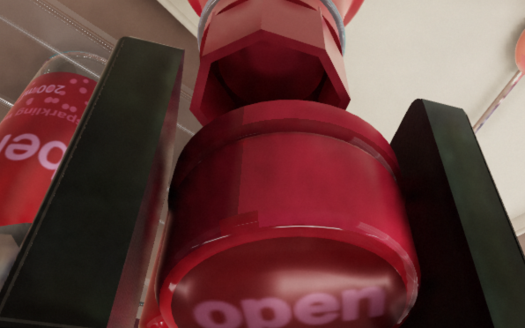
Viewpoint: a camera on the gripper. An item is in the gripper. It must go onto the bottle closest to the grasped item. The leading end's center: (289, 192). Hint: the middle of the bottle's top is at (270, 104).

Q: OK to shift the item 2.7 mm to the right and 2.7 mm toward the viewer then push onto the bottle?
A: Not yet. That move goes the wrong way. Move the item 2.7 mm to the left and 2.7 mm toward the viewer. Then guide it straight on.

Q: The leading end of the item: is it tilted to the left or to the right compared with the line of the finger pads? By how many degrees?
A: 0 degrees

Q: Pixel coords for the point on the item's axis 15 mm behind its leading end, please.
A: (291, 291)

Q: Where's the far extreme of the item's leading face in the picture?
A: (287, 260)

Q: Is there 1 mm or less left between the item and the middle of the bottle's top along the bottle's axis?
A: No

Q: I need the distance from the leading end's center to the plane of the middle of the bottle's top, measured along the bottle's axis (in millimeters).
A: 16.3 mm

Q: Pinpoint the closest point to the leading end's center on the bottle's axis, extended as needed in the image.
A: (268, 177)

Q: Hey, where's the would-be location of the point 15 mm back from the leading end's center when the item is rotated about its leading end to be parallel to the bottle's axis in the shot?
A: (291, 289)

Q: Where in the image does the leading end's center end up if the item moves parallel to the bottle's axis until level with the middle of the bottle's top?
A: (288, 119)

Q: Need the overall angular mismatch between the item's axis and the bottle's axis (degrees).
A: 1 degree
